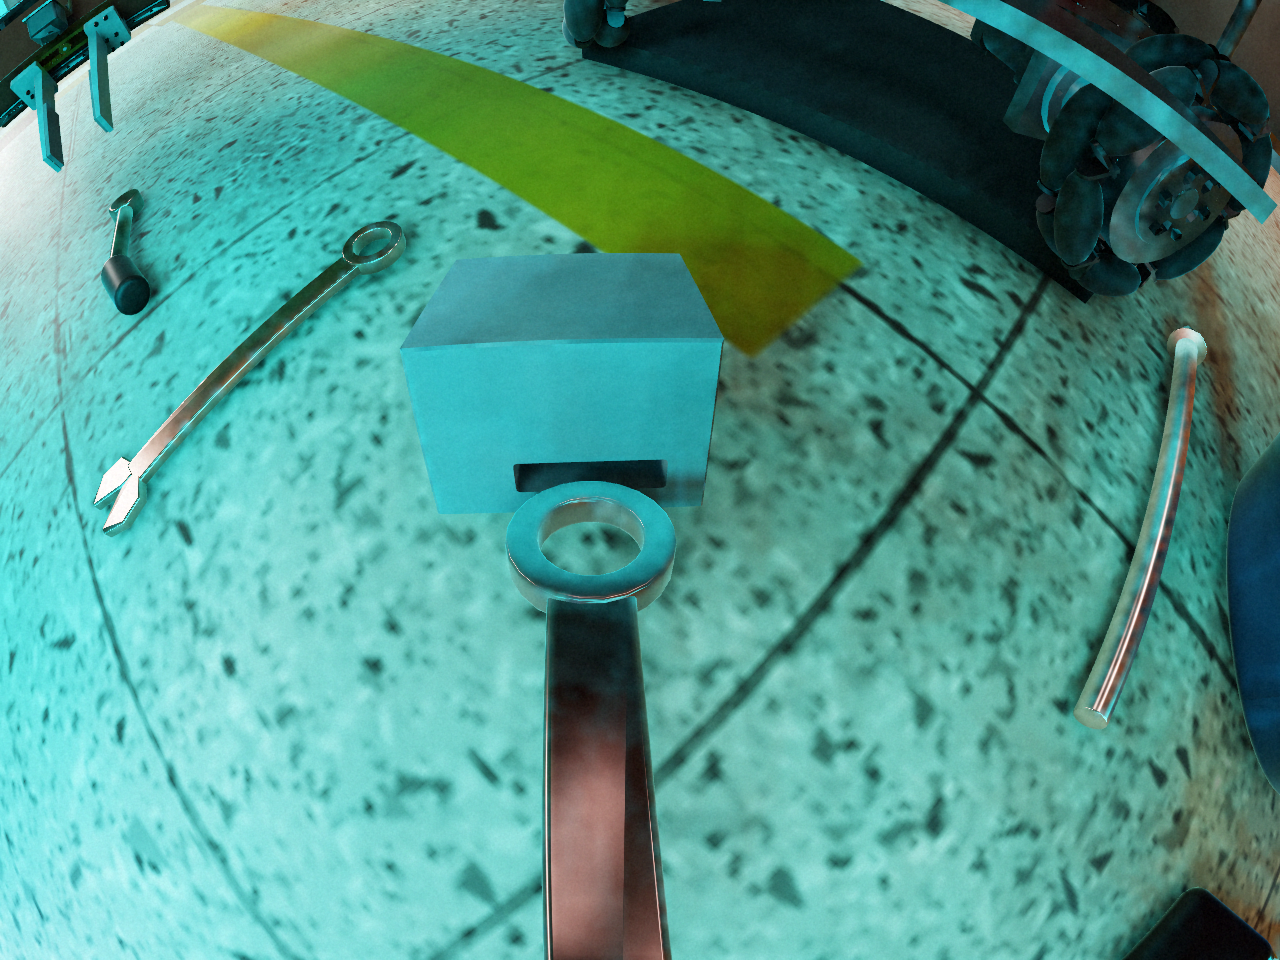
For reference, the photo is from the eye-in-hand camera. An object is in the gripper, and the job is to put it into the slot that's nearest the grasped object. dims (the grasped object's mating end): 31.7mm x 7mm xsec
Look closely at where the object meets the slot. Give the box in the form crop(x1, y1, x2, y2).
crop(220, 210, 900, 890)
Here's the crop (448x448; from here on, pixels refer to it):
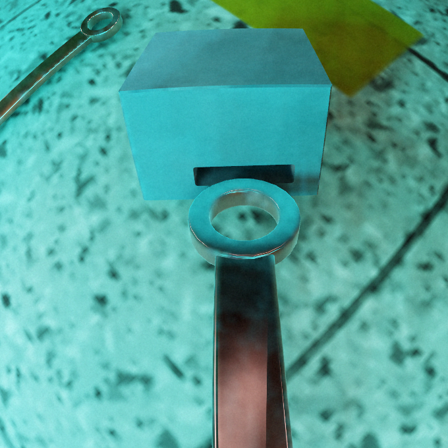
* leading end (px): (243, 185)
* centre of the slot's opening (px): (244, 175)
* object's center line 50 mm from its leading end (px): (247, 328)
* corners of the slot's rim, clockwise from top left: (192, 167), (295, 164), (293, 182), (195, 186)
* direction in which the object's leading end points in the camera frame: [-0.08, -0.63, 0.77]
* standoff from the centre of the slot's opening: 3 mm
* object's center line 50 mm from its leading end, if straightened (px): (250, 328)
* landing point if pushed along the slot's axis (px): (243, 180)
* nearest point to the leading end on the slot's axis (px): (244, 181)

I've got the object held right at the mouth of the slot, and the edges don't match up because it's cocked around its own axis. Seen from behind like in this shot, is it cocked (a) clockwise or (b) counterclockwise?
a

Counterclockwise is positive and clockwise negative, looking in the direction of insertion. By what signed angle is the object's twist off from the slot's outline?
-2°

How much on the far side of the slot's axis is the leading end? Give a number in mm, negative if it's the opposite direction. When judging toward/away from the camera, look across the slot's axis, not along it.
2

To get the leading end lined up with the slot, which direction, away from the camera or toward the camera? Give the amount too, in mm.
toward, 2 mm

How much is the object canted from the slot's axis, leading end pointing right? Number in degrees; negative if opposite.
1
